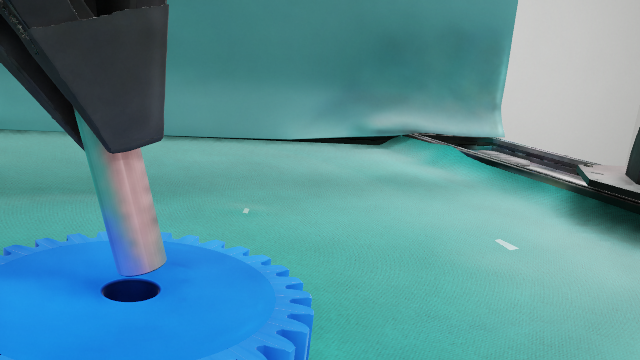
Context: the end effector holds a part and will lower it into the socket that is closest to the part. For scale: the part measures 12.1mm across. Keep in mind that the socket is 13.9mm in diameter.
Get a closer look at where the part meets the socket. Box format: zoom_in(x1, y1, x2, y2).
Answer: zoom_in(10, 90, 280, 360)
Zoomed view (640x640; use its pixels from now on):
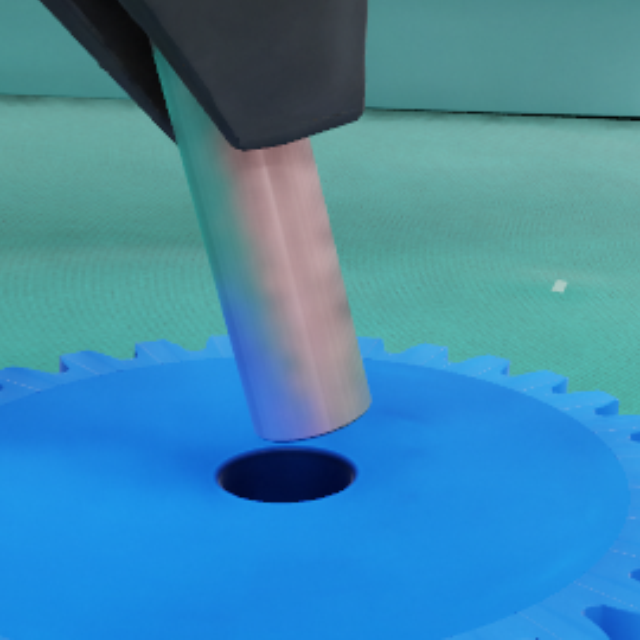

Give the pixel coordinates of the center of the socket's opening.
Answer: [287, 472]

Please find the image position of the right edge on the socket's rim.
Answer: [352, 471]

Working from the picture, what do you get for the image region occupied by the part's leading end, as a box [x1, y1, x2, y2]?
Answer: [254, 392, 372, 444]

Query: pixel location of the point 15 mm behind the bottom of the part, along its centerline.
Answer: [280, 284]

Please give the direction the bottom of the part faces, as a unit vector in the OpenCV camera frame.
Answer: [0.14, 0.95, 0.29]

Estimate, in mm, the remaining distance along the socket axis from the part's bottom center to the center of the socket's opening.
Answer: 10 mm

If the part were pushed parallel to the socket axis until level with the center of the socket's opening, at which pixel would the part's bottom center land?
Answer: [310, 501]

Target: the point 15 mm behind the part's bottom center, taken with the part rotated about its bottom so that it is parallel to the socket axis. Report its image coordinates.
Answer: [320, 281]

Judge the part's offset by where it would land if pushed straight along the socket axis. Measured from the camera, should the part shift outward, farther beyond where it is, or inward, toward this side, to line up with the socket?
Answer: Outward

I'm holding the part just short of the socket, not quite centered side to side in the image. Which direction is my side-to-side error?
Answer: Rightward.

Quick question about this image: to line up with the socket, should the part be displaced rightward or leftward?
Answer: It should be displaced leftward.

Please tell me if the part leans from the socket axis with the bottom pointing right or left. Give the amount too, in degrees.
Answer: 15.0° right

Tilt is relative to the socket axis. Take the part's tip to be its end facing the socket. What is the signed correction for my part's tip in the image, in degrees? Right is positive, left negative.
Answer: -15.0°
